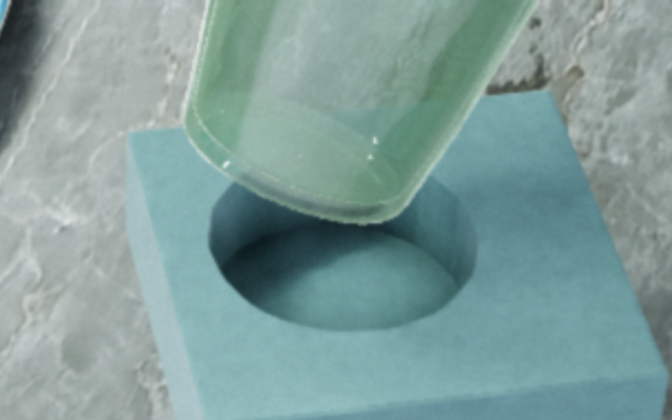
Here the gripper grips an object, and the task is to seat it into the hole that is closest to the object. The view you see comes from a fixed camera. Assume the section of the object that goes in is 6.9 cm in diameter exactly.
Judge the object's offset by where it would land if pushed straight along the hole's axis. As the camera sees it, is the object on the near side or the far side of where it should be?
the near side

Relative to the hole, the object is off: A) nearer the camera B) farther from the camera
A

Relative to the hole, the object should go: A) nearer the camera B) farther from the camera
B

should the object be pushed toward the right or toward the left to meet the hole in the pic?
toward the right

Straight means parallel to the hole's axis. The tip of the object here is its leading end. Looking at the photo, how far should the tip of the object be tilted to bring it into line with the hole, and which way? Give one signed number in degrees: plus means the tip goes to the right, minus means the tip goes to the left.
18°

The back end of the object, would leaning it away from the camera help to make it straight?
No

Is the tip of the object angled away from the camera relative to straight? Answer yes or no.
no
